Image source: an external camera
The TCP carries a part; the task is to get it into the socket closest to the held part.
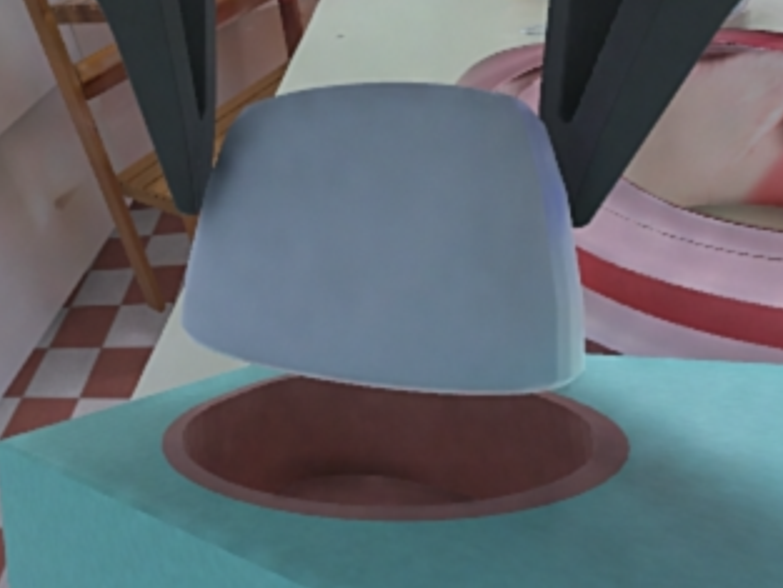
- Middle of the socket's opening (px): (366,416)
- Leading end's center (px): (360,342)
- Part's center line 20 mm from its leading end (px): (366,226)
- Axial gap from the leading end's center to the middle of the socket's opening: 12.7 mm
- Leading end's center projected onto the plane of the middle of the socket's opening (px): (369,416)

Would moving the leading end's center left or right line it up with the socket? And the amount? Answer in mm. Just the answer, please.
0.5 mm left

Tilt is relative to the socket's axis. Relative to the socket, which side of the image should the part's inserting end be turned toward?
Right

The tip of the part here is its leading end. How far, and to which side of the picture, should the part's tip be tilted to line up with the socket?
10° to the right
